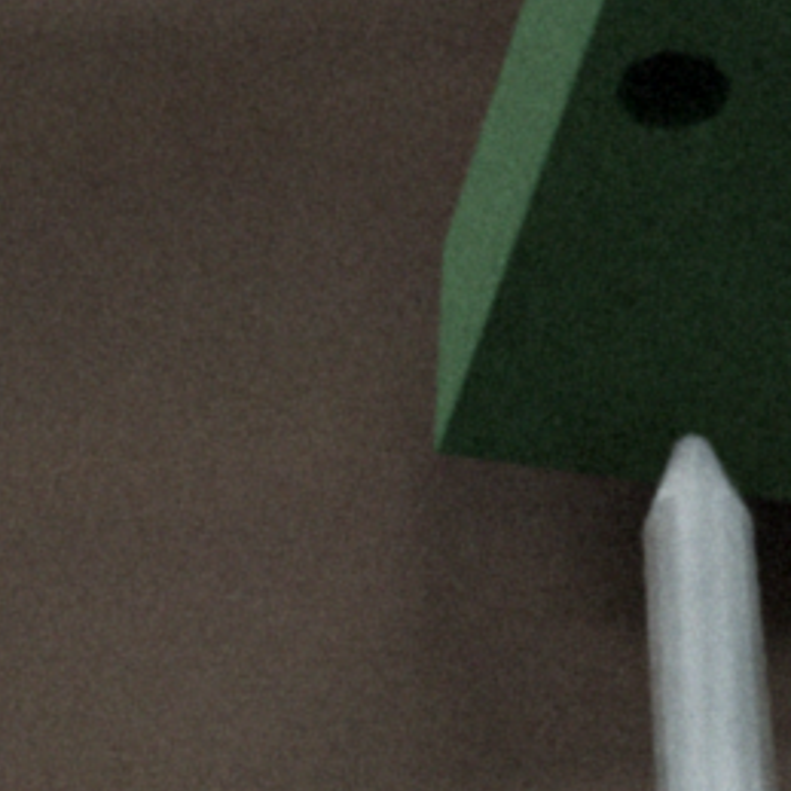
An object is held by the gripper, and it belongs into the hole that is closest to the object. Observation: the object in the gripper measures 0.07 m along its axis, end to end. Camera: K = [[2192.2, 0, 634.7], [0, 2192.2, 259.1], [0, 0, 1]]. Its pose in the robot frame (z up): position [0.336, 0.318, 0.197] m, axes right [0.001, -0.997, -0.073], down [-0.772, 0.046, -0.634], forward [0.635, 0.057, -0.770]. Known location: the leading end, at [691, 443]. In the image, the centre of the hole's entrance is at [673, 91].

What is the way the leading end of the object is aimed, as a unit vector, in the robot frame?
[1.00, 0.05, -0.07]
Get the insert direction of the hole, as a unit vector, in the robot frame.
[1.00, 0.03, 0.00]
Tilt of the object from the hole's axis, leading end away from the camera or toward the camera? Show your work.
If it were straight, the object would be seen about 55° from end-on
It's seen about 51° from end-on
Its back end leans 55 - 51 = 4° toward the camera, so its leading end points away from the camera
So: away
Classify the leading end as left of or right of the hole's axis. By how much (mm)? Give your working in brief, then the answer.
Leading end at [691, 443], hole at [673, 91]
Gap along the axis ≈ 32.2 mm
Pushed straight in, it lands at [675, 114]
Its miss has a component of 1.1 px right
Scale that way ≈ 12.47 px/mm
Offset = 1.1 / 12.47 = 0.1 mm
So: 0.1 mm right
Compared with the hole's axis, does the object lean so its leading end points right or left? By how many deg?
1° left
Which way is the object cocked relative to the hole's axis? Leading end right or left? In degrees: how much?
1° left
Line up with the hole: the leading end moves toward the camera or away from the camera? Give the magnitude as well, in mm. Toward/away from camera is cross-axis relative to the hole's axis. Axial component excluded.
2.7 mm toward
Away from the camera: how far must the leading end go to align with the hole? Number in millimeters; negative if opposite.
-2.7
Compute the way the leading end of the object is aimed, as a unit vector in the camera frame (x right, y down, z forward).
[-0.04, -0.72, 0.69]
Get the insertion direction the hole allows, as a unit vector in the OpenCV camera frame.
[-0.02, -0.77, 0.64]
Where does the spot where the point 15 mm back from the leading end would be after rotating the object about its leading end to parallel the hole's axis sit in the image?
[700, 628]
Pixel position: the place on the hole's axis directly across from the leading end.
[689, 421]
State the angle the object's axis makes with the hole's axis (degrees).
4
